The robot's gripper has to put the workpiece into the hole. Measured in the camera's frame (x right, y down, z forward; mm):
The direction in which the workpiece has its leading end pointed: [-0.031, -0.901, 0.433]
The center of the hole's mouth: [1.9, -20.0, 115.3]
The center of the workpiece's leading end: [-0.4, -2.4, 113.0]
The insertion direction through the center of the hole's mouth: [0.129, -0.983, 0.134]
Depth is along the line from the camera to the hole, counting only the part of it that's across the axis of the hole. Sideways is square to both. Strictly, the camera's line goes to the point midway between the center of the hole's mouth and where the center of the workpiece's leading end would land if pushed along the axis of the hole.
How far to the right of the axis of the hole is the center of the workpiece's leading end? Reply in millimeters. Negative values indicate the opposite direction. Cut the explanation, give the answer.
0.0
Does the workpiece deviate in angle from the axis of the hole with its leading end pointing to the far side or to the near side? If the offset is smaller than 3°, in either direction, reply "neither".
far side
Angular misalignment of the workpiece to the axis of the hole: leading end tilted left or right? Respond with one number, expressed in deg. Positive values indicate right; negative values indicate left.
-8
